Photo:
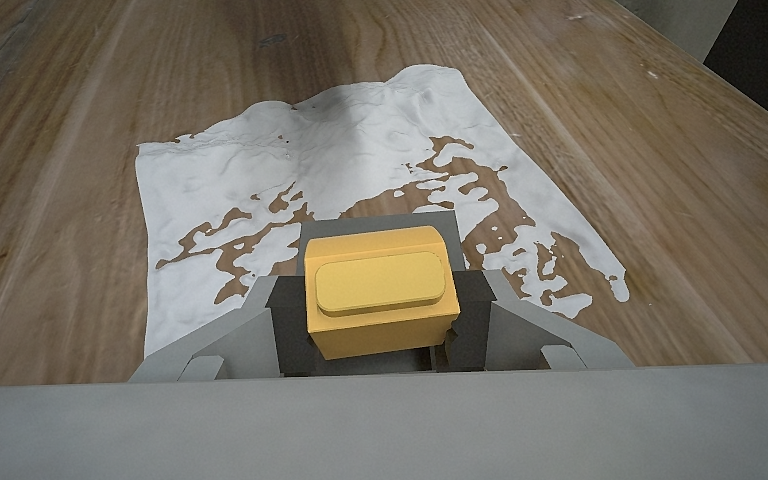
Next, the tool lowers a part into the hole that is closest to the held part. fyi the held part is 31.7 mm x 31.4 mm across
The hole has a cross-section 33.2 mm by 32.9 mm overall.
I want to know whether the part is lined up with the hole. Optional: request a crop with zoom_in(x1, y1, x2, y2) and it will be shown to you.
zoom_in(220, 120, 540, 440)
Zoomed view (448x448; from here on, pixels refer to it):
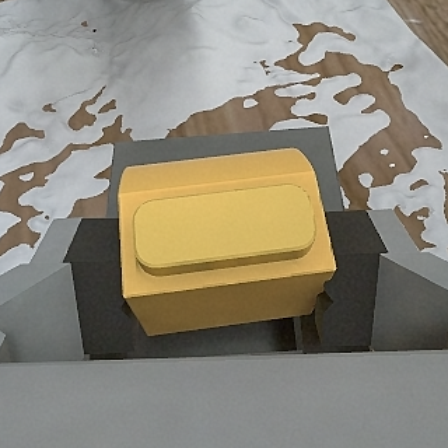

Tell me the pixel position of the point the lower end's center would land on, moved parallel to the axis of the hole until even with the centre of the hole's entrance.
x=221, y=257

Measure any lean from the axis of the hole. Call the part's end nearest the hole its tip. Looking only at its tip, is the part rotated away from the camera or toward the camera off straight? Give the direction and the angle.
Away from the camera, 12°

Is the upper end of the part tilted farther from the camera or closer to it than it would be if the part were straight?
closer

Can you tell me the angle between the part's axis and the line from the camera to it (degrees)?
19 deg

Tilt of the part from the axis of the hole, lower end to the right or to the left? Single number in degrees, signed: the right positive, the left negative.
-2

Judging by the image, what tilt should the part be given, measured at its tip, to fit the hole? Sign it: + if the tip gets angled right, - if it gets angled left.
2°

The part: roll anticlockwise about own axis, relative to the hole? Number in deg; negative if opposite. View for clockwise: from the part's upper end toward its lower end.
5

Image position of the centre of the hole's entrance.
x=212, y=276

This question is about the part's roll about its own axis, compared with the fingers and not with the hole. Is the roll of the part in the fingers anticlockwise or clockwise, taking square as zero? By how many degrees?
Anticlockwise, 6 deg

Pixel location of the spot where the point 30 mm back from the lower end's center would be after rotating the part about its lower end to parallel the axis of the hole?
x=204, y=153

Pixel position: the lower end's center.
x=219, y=247

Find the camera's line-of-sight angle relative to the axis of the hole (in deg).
28 deg

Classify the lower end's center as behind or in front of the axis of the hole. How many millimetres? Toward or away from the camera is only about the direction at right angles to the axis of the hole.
Behind, 3.9 mm

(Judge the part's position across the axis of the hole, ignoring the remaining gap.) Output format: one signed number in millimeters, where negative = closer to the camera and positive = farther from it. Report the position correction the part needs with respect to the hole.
-3.9

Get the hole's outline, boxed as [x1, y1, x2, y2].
[126, 204, 303, 361]

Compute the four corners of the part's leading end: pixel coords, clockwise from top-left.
x=137, y=187, x=283, y=170, x=311, y=314, x=147, y=336

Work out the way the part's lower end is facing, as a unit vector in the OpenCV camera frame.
[0.00, 0.46, 0.89]

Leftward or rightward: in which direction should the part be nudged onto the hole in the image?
Leftward

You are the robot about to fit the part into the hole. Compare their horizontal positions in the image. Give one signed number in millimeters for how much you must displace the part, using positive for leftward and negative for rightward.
+2.5 mm
